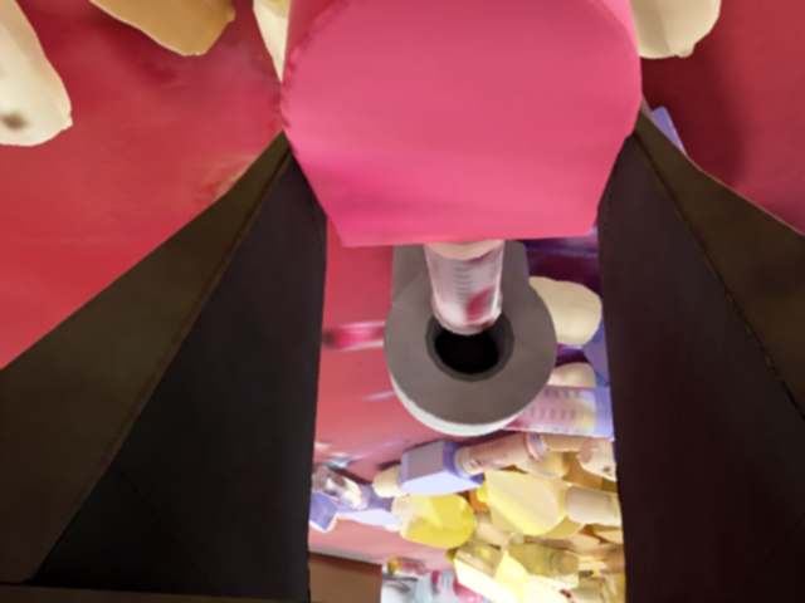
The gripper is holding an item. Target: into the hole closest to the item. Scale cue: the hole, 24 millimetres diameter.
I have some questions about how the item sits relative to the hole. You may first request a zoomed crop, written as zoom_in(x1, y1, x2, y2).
zoom_in(350, 160, 620, 430)
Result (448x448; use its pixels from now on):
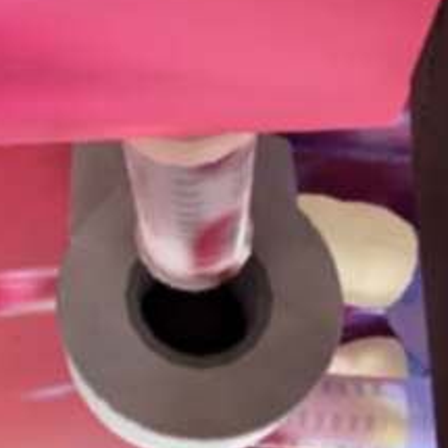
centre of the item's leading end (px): (193, 236)
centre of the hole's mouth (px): (198, 296)
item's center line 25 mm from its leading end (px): (191, 189)
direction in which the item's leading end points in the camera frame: [0.13, 0.34, 0.93]
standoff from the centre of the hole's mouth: 2.1 mm
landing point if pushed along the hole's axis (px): (193, 240)

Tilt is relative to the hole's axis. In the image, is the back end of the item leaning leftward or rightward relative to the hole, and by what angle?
Leftward, 5°

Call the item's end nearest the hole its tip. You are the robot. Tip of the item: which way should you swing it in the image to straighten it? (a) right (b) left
b

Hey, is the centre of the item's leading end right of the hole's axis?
no

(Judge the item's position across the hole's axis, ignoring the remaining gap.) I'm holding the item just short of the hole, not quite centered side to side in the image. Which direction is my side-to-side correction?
Rightward.

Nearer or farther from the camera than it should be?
farther

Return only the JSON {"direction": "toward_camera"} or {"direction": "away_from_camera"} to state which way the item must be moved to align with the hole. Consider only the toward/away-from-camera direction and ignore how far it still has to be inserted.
{"direction": "toward_camera"}
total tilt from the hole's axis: 5 deg
